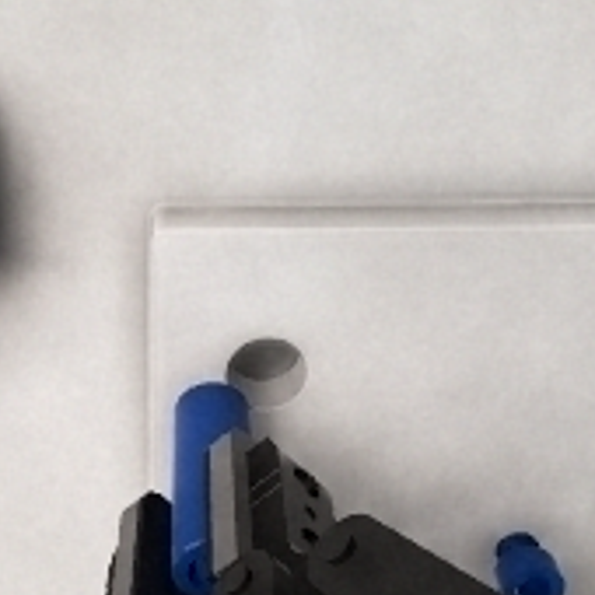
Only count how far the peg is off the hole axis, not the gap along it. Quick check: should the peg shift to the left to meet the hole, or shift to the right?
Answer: It should shift to the right.
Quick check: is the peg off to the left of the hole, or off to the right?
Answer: It's off to the left.
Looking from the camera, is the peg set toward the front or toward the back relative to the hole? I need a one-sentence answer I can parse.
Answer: It is set toward the back.
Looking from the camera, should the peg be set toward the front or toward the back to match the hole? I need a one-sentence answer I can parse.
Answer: It should be set toward the front.
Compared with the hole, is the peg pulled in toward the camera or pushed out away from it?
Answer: Pushed out
